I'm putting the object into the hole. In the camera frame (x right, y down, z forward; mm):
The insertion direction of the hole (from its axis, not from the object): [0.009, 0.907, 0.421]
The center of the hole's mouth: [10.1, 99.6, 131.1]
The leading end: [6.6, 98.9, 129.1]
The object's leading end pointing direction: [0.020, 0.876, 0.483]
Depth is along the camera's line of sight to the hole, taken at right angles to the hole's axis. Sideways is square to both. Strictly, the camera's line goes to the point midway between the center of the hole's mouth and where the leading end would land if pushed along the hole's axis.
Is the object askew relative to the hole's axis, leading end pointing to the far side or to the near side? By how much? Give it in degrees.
Far side, 4°
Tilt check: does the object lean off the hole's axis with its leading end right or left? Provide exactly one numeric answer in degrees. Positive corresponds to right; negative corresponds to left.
0
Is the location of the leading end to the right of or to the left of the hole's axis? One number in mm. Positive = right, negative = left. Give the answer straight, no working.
-3
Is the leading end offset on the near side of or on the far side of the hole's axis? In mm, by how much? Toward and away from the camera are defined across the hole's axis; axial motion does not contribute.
Near side, 2 mm
